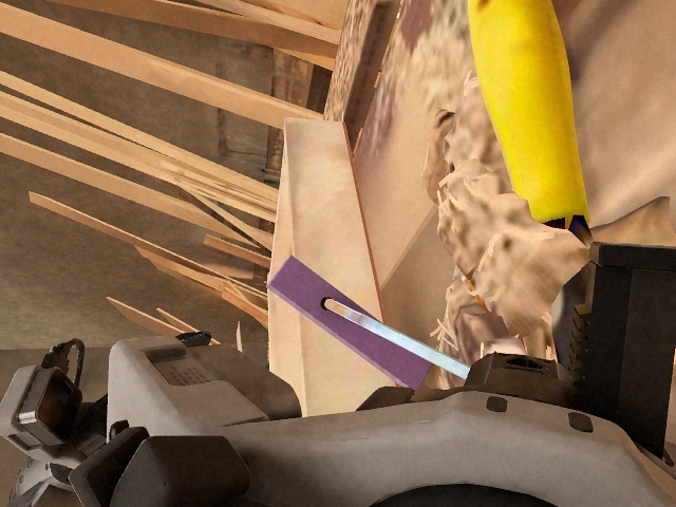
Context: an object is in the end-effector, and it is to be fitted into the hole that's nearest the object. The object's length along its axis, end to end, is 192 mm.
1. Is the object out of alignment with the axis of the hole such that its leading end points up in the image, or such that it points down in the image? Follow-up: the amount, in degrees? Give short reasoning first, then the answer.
Leading end at [328, 303]
50 mm back along its center line: [363, 320]
If it were straight, that would be at [346, 301]
The difference has a component of 18.7 px down in the image
At about 1.84 px/mm, that's 18.7 / 1.84 = 10.2 mm
Its tail end leans asin(10.2 / 50) = 12° that way, so its leading end points up in the image
Answer: Up, 12°

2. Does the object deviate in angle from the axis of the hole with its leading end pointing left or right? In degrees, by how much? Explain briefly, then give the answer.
Leading end at [328, 303]
50 mm back along its center line: [363, 320]
If it were straight, that would be at [346, 301]
The difference has a component of 17.8 px right
At about 1.76 px/mm, that's 17.8 / 1.76 = 10.1 mm
Its tail end leans asin(10.1 / 50) = 12° that way, so its leading end points left
Answer: Left, 12°

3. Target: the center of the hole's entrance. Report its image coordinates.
[327, 303]

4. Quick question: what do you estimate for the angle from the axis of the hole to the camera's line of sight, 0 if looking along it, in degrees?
11°

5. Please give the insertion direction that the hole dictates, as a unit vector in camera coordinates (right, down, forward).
[-0.22, 0.12, 0.97]

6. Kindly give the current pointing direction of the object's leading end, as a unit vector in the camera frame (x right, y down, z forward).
[-0.41, -0.09, 0.91]

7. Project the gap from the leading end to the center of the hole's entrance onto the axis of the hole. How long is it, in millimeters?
Hard to tell when looking along the axis: about 0 to 11 mm. A side view would settle it.

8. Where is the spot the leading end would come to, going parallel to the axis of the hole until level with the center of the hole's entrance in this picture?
[327, 303]
